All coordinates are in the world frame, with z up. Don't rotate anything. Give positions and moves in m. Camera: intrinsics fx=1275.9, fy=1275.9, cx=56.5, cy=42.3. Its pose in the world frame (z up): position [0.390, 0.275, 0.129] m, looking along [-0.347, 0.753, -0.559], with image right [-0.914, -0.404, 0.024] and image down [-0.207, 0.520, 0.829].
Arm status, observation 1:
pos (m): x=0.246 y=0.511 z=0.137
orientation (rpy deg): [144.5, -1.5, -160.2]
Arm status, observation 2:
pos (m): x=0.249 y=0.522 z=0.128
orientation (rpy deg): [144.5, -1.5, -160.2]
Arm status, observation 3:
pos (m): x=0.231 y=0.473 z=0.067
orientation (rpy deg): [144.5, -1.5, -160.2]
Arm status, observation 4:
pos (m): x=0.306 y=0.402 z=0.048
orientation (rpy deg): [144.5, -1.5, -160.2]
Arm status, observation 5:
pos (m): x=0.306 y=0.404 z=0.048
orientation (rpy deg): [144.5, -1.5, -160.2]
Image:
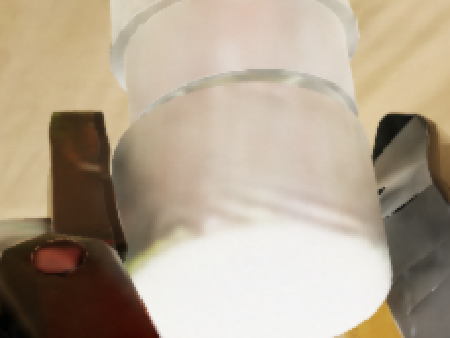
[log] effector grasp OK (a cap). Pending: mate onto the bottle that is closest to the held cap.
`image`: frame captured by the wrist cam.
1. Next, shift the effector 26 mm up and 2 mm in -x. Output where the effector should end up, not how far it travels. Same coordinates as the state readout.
x=0.304 y=0.404 z=0.074
